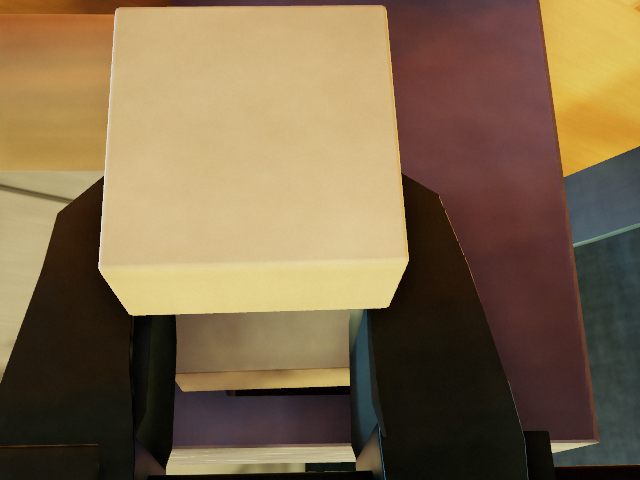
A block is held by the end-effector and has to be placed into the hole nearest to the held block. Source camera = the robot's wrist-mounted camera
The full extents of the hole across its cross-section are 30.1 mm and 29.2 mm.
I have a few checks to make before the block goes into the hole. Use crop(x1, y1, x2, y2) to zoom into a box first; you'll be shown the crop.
crop(120, 30, 510, 420)
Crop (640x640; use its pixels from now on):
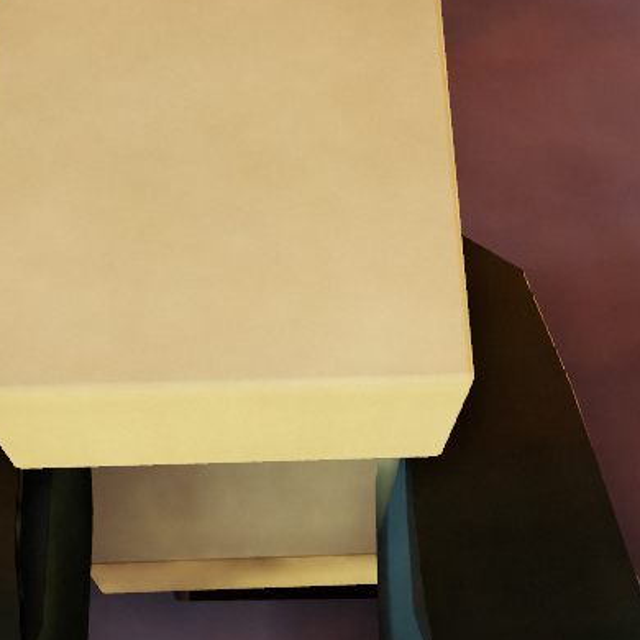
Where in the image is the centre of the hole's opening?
[312, 458]
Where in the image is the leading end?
[241, 450]
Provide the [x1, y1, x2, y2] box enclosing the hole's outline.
[174, 327, 454, 601]
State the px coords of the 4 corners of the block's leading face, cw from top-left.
[107, 323], [369, 317], [385, 585], [101, 595]
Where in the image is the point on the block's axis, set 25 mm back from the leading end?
[235, 368]
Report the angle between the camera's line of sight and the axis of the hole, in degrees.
14
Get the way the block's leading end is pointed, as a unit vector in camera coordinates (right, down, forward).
[-0.04, 0.36, 0.93]
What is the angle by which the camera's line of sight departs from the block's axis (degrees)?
16
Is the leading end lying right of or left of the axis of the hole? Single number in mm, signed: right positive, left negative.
-7.6
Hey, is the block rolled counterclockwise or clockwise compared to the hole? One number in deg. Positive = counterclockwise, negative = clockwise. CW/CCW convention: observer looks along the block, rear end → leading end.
+1
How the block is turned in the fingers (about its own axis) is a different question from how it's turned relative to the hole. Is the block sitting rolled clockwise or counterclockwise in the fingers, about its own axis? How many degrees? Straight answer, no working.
1° counterclockwise
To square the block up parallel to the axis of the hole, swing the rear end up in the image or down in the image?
Down
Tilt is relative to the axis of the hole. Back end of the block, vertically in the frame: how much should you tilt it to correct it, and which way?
2°, down
